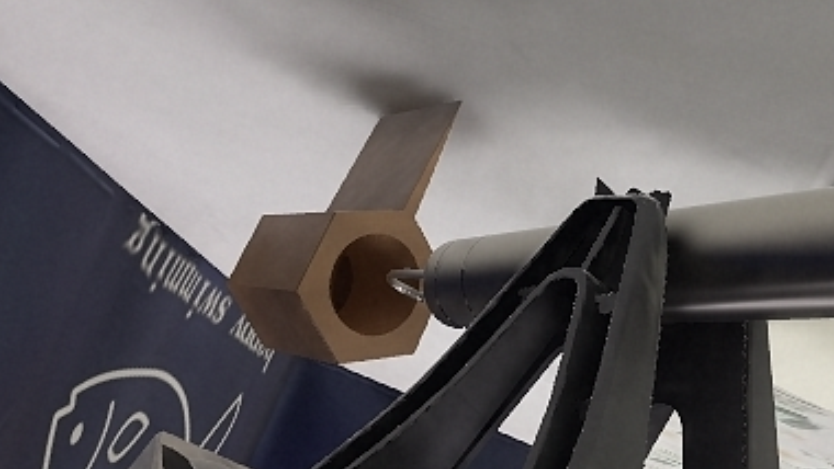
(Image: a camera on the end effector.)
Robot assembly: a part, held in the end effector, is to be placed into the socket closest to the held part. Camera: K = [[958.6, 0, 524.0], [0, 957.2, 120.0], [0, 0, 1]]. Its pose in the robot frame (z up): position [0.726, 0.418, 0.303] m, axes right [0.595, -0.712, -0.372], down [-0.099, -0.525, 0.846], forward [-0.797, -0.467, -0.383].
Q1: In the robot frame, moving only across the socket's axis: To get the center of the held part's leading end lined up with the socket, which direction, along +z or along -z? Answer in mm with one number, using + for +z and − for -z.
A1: -0.4
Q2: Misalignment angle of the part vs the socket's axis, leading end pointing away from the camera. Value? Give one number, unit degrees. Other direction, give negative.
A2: -4
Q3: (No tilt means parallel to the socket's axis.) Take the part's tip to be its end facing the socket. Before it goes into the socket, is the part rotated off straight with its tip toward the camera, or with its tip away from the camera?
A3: It's rotated with its tip toward the camera.
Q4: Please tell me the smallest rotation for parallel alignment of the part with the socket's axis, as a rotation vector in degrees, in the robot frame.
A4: [0, -7, 2]
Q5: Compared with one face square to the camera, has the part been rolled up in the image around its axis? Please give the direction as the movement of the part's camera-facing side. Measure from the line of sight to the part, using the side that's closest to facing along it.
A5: Yes
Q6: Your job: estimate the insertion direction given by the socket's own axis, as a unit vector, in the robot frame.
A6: [-1.00, 0.00, 0.00]
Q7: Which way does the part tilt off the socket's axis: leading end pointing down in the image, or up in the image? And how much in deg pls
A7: 6° down
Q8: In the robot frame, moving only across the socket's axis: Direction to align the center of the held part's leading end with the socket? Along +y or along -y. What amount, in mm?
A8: 0.2 mm +y
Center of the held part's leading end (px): (401, 288)
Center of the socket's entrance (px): (376, 284)
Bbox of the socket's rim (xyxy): [329, 233, 420, 335]
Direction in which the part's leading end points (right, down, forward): [-0.65, 0.18, 0.73]
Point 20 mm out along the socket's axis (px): (429, 288)
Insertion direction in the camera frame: [-0.60, 0.10, 0.80]
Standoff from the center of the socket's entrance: 10.1 mm
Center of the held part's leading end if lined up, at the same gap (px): (401, 286)
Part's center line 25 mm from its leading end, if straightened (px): (476, 295)
